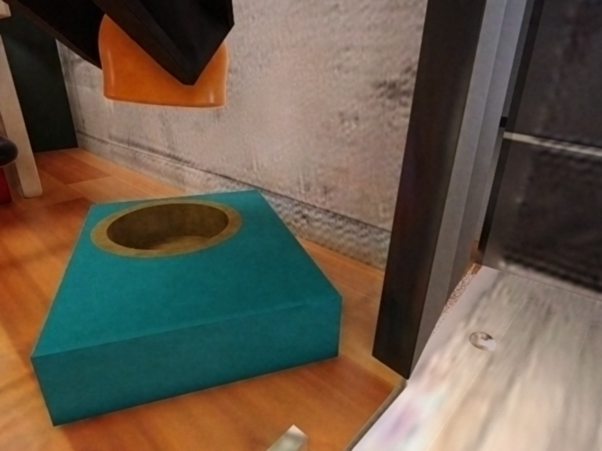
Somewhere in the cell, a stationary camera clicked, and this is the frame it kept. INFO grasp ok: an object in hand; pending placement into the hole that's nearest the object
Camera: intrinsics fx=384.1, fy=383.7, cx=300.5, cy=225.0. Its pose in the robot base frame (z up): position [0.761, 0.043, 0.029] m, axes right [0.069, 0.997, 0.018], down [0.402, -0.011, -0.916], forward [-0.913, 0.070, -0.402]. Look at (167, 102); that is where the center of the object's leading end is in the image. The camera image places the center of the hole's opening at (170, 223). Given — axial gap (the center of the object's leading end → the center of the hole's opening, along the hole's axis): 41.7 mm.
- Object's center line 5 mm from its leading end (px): (167, 85)
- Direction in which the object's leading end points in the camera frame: [-0.09, 0.94, 0.34]
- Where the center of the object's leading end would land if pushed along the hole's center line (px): (181, 221)

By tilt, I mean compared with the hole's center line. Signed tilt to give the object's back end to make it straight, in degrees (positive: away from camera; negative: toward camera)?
-2°

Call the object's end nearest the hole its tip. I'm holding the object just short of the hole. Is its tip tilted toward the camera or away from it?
Toward the camera.

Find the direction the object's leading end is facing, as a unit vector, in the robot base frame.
[0.06, -0.08, -1.00]

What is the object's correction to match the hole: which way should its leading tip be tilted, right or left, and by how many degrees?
Right, 5 degrees

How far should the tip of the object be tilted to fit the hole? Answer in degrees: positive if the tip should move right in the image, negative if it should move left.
+5°

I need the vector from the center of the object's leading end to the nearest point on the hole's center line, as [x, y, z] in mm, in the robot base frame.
[1.8, -3.6, 0.0]

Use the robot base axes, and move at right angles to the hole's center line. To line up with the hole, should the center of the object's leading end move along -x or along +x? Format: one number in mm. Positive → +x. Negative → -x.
2

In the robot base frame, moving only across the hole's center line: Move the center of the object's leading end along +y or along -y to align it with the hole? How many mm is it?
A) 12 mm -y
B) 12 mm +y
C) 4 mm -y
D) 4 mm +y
C
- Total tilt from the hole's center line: 6°
